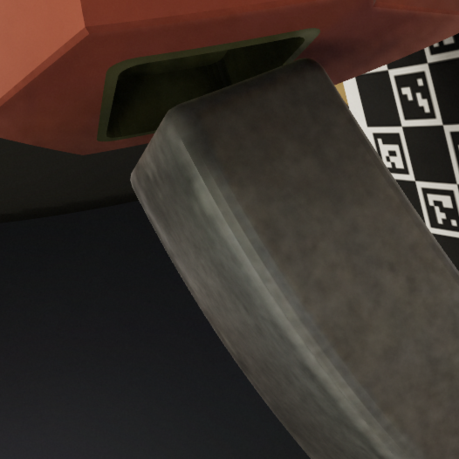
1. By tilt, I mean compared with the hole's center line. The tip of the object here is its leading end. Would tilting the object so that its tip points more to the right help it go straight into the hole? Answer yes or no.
yes
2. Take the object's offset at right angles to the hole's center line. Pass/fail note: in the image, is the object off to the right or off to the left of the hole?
Off to the right
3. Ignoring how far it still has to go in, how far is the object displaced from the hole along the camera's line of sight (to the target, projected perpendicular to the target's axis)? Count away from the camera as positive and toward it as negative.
-1.4 mm
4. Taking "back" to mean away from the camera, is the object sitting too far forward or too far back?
too far forward
